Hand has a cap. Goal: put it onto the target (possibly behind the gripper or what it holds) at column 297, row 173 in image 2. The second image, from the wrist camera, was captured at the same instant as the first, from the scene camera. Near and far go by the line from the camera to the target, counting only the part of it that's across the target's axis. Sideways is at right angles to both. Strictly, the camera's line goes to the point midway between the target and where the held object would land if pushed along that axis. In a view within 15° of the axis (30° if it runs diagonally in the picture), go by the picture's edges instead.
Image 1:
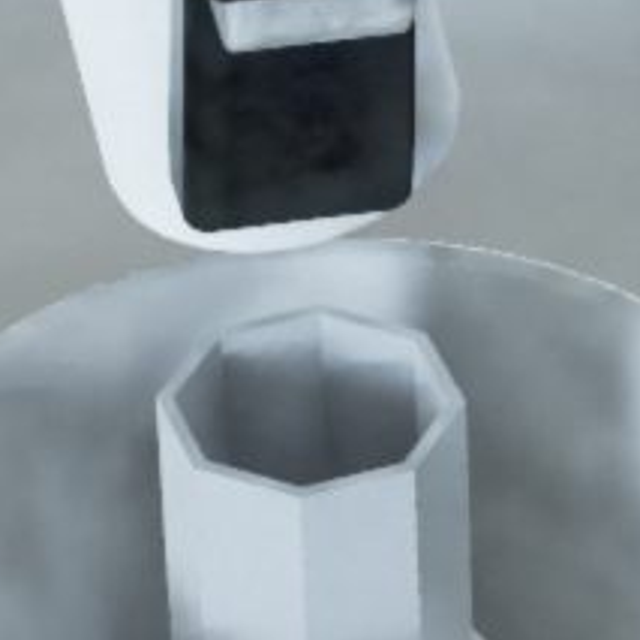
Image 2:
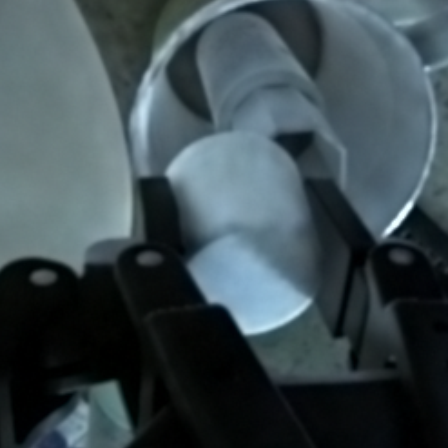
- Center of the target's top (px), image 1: [311, 399]
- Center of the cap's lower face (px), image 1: [285, 143]
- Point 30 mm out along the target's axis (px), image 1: [300, 141]
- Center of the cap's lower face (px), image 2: [229, 188]
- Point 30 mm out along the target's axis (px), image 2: [324, 228]
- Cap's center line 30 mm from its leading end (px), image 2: [247, 270]
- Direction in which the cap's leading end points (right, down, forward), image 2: [0.02, -0.58, 0.81]
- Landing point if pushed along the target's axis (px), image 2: [222, 164]
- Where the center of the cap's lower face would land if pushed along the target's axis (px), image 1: [291, 265]
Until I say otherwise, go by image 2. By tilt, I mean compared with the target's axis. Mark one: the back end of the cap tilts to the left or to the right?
left
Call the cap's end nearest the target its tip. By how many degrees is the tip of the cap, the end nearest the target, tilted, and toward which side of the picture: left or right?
3.2° to the right
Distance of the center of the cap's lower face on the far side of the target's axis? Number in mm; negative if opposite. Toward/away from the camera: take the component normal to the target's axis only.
-10.8
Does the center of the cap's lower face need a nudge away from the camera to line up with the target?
Yes
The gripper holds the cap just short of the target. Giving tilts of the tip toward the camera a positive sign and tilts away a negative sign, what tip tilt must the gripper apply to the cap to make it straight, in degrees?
-8.9°
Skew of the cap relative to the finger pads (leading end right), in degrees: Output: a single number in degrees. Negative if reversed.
1.1
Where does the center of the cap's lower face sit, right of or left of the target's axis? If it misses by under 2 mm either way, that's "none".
Left
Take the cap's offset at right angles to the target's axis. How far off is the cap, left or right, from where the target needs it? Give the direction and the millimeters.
17.7 mm left
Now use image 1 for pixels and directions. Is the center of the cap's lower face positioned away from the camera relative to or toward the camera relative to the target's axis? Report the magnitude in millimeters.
Away, 20.7 mm
